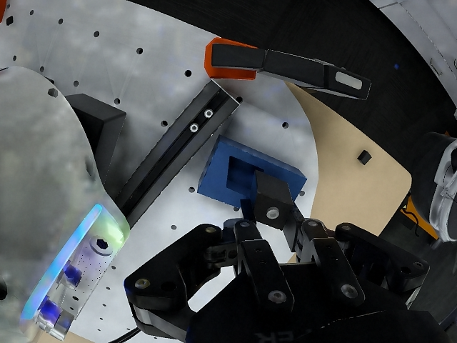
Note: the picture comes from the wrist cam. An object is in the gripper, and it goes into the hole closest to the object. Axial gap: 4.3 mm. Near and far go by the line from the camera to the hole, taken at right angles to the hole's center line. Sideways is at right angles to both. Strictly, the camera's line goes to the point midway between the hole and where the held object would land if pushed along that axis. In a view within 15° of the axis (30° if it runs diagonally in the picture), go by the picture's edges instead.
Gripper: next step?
Swing the object's back end 9.7 degrees right and 9.9 degrees toward the camera, pivoting on its leading end. Move the object 12.8 mm left and 12.5 mm toward the camera. Then slide it straight in.
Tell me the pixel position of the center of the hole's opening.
x=244, y=179
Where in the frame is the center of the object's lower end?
x=267, y=189
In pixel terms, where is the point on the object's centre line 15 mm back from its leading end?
x=269, y=203
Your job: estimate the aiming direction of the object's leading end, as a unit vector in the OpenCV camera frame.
[0.03, -0.56, 0.83]
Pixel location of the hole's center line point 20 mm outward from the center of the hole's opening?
x=247, y=191
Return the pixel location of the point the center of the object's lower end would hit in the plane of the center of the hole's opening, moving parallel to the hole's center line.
x=266, y=186
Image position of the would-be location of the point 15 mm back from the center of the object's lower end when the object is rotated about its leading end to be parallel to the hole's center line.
x=271, y=199
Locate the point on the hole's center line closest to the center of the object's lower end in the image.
x=244, y=181
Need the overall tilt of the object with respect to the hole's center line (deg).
13.8
